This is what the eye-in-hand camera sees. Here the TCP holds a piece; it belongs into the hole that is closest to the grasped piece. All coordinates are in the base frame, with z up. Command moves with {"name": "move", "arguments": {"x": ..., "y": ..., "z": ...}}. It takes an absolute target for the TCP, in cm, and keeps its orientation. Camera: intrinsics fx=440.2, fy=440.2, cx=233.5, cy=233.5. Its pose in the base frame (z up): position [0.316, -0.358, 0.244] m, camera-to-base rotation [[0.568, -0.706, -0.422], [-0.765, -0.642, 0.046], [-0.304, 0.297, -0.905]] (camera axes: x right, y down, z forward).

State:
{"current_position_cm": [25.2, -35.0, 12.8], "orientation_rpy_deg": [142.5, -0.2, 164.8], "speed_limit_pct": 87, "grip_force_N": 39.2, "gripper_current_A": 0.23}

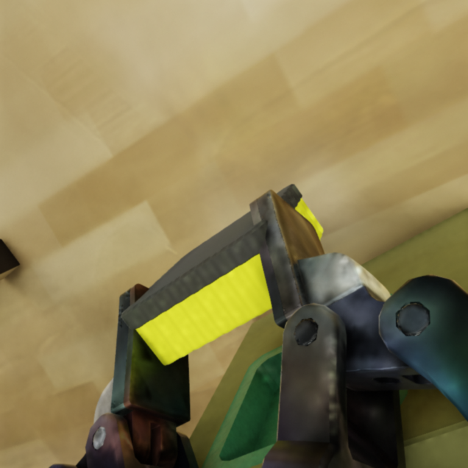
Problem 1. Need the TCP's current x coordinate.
25.2
